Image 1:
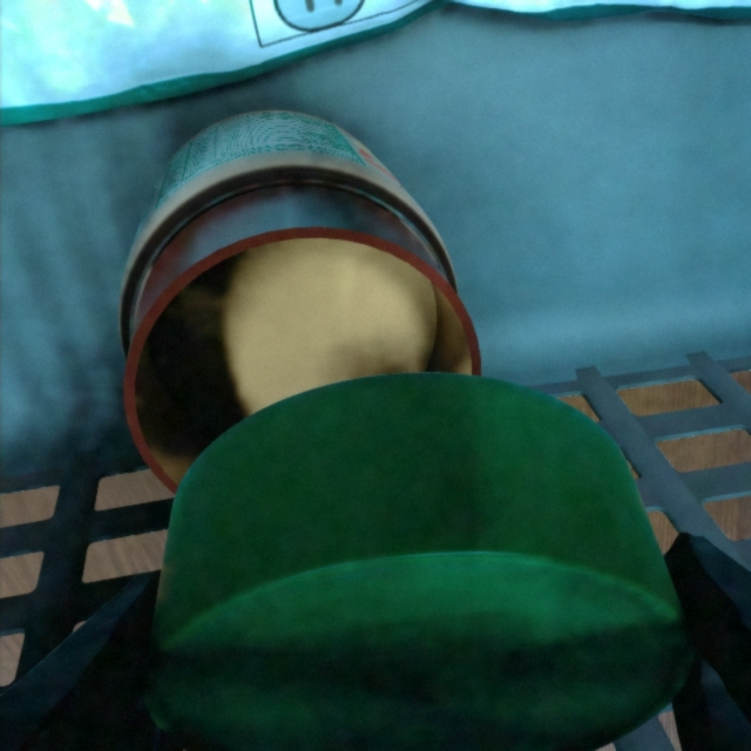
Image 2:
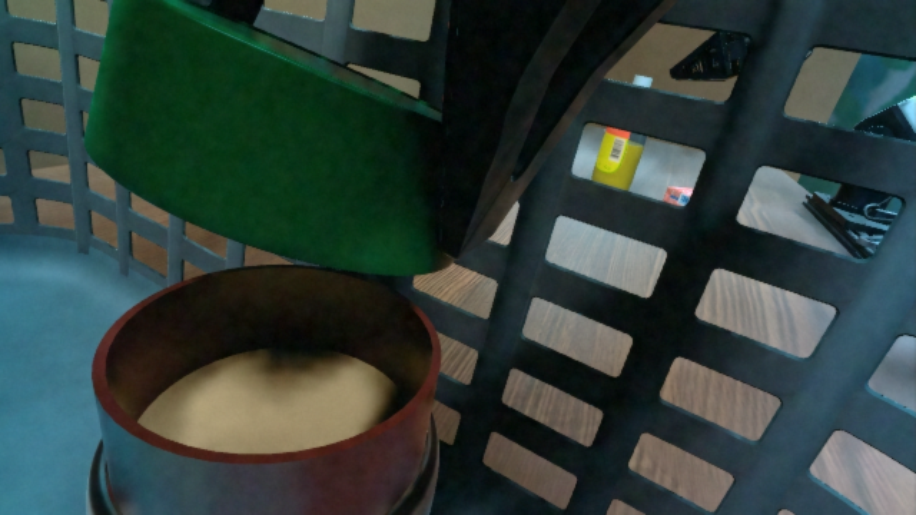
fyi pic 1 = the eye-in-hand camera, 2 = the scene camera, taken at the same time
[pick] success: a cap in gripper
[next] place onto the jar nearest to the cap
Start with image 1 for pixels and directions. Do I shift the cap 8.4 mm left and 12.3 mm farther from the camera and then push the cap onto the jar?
No. That move goes the wrong way. Swing the cap's rear end 10° right and 11° closer to the camera, pivoting on its leading end. Move the cap 8.4 mm left and 12.3 mm closer to the camera. Then push it straight on.
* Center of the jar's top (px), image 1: (310,398)
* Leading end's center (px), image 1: (404,537)
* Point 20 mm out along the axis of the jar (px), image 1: (326,473)
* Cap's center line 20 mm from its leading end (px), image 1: (416,672)
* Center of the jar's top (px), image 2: (286,336)
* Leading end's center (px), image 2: (298,189)
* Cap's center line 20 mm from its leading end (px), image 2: (331,89)
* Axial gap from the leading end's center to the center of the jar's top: 24.1 mm
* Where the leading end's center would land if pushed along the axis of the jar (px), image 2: (294,295)
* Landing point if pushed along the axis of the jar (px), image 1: (373,442)

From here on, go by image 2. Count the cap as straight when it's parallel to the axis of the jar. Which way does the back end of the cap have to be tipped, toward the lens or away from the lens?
Toward the lens
